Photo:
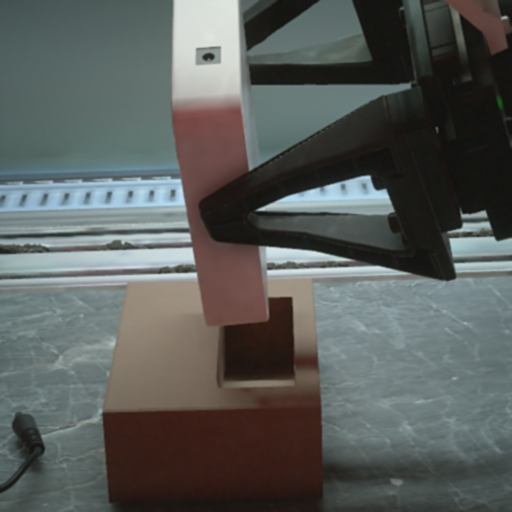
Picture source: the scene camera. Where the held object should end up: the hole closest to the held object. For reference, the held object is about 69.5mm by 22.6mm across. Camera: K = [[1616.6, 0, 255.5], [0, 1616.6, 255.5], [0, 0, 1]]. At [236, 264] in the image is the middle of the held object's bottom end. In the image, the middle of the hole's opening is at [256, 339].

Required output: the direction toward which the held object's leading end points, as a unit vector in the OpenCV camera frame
[0.09, 0.70, 0.71]

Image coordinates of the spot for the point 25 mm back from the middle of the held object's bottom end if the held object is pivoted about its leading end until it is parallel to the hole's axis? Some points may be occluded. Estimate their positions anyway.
[234, 201]

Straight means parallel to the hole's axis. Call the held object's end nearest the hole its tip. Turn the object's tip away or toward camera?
toward

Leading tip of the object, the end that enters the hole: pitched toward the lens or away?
Away

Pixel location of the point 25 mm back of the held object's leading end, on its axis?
[230, 216]

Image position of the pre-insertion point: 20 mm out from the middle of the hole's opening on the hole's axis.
[254, 289]

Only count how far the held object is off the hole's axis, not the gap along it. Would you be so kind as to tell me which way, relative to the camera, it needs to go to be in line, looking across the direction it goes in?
Toward the camera

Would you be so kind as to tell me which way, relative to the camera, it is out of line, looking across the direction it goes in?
Away from the camera

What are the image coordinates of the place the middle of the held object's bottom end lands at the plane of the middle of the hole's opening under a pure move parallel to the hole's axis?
[239, 324]

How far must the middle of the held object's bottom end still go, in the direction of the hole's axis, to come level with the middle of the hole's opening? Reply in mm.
24.3 mm

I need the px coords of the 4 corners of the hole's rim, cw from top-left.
[220, 298], [292, 296], [296, 386], [215, 388]

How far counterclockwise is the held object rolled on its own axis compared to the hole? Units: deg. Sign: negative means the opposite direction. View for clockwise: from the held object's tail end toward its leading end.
0

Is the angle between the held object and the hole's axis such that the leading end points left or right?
Right
